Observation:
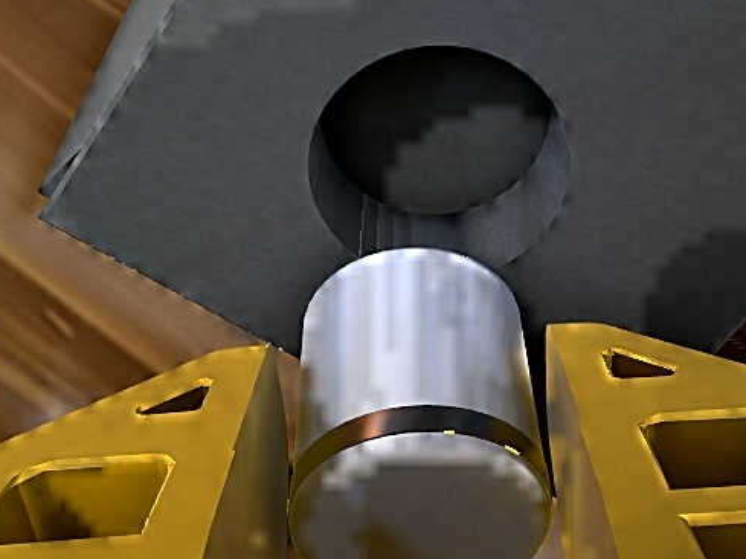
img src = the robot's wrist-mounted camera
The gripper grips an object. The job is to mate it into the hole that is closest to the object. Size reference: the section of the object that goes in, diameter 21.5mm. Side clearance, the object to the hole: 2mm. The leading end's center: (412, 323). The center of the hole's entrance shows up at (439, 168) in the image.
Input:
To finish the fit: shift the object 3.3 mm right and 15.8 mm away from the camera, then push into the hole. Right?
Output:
No. That move goes the wrong way. Swing the object's rear end 11.8 degrees towards the camera, pivoting on its leading end. Move the object 3.3 mm right and 15.8 mm towards the camera. Then push it straight in.
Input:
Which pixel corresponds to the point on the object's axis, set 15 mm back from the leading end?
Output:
(418, 455)
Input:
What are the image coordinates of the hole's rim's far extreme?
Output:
(442, 280)
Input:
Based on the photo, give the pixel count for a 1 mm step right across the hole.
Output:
10.3
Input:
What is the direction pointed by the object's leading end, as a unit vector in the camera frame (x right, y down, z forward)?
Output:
[-0.04, -0.53, 0.84]
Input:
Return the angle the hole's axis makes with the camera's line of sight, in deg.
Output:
27.5
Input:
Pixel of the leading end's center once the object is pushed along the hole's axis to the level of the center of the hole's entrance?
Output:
(411, 307)
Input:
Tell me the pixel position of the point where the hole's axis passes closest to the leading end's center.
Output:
(440, 181)
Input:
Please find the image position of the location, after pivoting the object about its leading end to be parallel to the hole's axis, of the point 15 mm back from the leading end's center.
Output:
(413, 429)
